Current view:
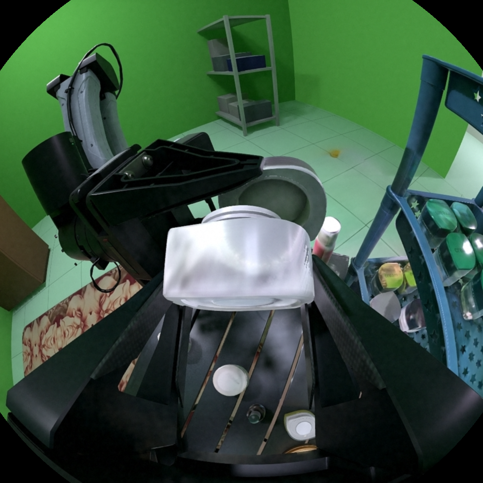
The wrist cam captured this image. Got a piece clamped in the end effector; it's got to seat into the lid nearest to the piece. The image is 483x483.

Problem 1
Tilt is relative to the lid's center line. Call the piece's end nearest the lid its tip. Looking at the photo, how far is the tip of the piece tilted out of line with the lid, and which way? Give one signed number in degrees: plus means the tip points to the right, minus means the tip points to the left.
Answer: -5.2°
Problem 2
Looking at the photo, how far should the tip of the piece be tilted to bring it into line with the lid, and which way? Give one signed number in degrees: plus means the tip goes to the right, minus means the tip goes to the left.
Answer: 5.2°
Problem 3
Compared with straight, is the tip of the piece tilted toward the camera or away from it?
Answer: The tip is tilted 19.5° toward the camera.
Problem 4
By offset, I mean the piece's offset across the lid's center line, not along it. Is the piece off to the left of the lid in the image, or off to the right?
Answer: It's off to the left.
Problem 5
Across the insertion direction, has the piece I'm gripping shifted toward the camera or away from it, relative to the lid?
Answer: It has shifted toward the camera.
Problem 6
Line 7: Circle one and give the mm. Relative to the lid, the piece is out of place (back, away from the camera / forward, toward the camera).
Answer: Forward, toward the camera, 3.4 mm
